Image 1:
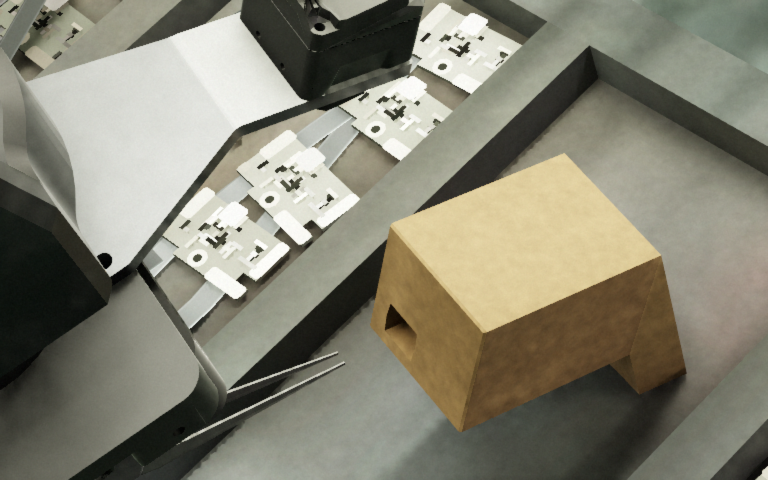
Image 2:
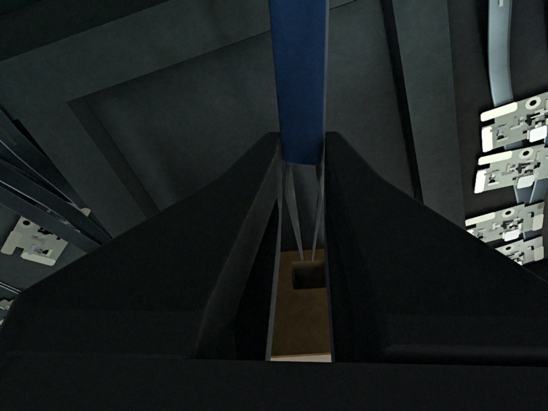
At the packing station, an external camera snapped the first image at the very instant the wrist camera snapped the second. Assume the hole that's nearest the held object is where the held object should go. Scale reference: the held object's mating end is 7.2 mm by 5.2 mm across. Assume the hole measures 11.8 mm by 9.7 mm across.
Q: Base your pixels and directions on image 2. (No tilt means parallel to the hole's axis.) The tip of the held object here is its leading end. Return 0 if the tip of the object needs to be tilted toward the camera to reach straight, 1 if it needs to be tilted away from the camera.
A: 1

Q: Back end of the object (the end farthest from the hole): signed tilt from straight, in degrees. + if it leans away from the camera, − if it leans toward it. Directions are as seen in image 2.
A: 4°

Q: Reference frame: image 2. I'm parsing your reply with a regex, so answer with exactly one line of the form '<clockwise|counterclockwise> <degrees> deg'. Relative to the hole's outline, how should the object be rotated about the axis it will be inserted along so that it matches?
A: counterclockwise 9 deg

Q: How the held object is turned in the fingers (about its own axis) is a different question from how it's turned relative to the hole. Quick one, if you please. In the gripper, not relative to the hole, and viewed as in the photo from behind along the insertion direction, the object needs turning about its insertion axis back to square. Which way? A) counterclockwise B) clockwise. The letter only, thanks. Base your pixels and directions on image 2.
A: A

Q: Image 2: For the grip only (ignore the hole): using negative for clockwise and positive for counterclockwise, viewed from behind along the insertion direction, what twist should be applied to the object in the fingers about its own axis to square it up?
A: 5°

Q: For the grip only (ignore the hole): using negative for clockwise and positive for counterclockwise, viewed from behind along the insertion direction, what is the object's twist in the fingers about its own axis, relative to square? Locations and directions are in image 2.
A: -5°

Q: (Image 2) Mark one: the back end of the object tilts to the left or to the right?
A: right
